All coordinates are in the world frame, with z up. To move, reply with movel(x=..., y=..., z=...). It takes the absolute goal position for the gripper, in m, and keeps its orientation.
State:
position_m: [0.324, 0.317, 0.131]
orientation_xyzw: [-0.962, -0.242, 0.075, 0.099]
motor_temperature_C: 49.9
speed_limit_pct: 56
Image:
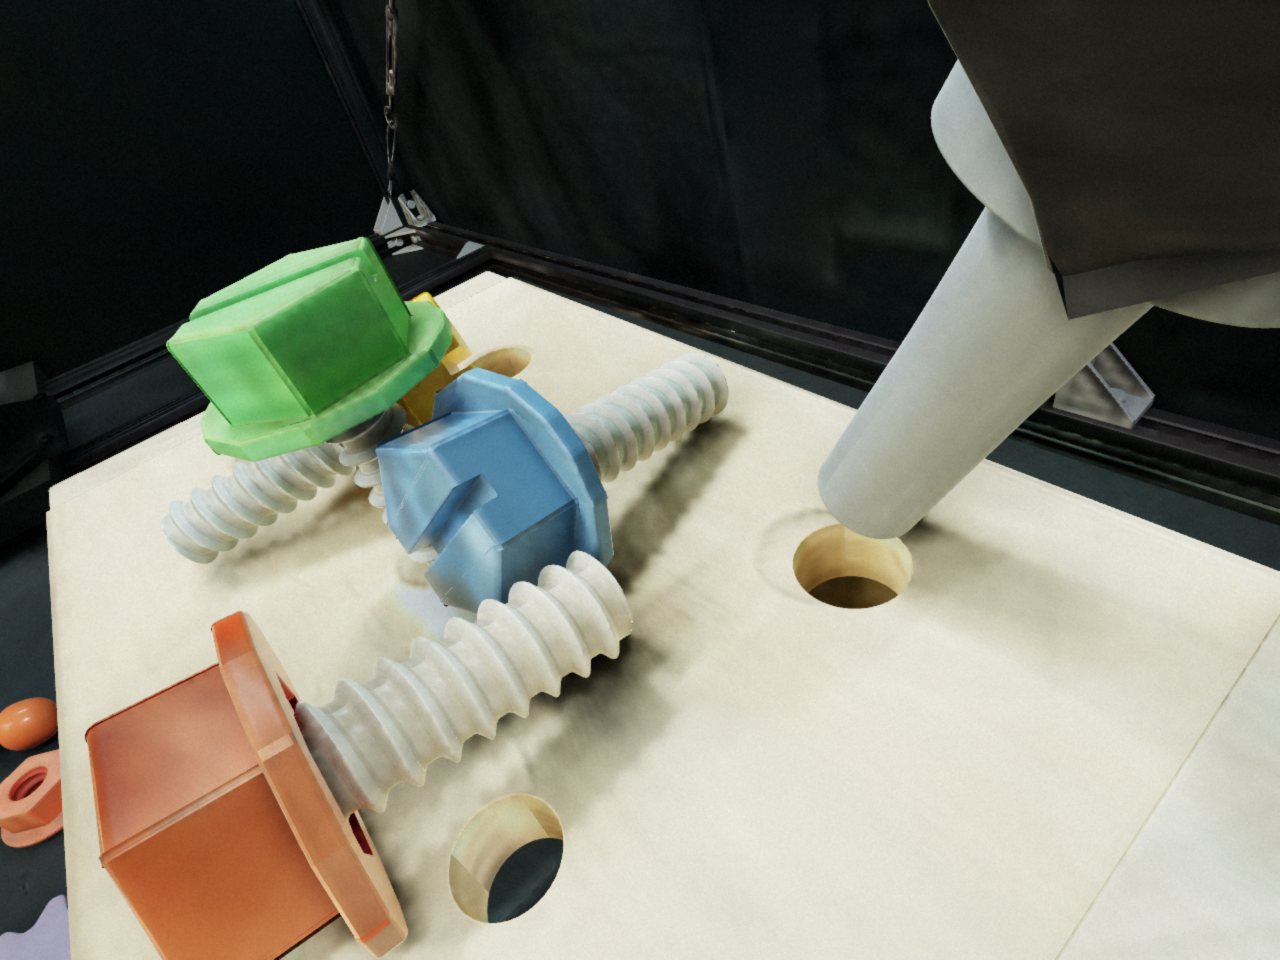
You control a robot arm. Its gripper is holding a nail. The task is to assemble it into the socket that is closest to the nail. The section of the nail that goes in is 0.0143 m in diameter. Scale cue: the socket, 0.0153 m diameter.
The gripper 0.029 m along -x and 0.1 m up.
movel(x=0.295, y=0.317, z=0.231)
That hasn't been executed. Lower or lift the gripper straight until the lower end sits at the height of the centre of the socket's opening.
movel(x=0.324, y=0.317, z=0.124)
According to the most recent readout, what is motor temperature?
49.9 C
